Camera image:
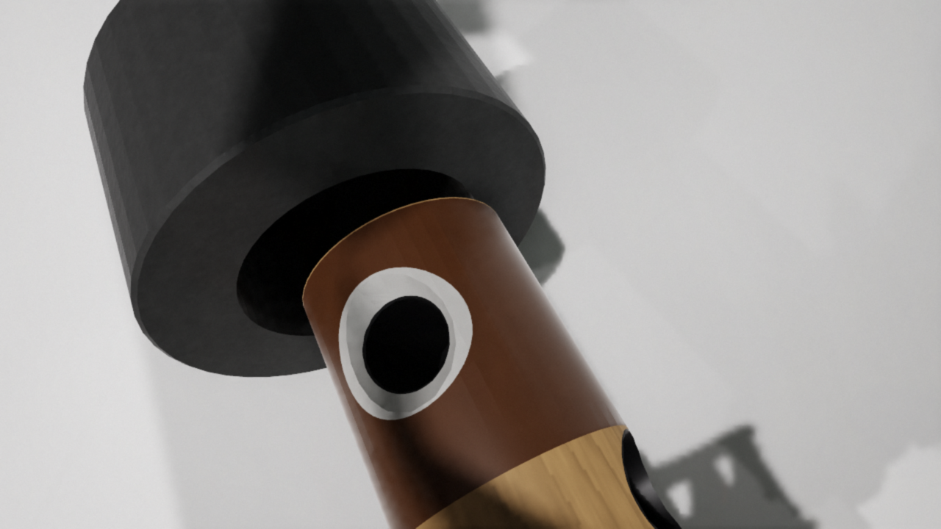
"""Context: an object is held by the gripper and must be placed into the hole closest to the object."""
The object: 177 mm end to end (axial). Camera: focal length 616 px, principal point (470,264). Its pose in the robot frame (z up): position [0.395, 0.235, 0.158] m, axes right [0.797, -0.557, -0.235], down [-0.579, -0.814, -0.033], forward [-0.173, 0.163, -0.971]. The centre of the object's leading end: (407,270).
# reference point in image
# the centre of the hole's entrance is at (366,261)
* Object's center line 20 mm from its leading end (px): (468,393)
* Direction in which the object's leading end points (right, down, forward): [-0.43, -0.78, 0.45]
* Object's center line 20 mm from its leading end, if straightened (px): (470,391)
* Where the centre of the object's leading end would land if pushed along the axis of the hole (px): (398,254)
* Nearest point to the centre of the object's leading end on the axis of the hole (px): (374,278)
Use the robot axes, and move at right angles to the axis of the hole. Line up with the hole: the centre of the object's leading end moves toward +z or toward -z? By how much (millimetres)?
3.3 mm +z
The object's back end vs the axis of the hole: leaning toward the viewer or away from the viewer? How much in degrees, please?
1 degree away
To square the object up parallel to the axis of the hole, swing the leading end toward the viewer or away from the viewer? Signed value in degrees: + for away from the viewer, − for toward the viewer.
+1
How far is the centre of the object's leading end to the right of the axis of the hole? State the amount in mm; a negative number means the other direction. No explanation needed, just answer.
+4.5
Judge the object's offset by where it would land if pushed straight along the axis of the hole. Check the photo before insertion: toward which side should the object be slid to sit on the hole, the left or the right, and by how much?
The left, 4.5 mm
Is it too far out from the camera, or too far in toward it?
Too far out from the camera, 2.1 mm.
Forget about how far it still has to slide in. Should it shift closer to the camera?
Yes
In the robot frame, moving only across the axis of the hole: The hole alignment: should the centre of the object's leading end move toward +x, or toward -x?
-x
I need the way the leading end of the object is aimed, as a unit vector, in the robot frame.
[0.03, 0.95, -0.31]
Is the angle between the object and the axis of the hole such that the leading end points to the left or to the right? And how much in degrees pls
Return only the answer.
1 degree right
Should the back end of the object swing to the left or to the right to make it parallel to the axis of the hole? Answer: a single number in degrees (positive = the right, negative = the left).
+1
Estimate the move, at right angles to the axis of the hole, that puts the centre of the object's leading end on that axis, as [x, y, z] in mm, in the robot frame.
[-3.6, 1.1, 3.3]
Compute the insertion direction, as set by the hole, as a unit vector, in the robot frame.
[0.00, 0.95, -0.32]
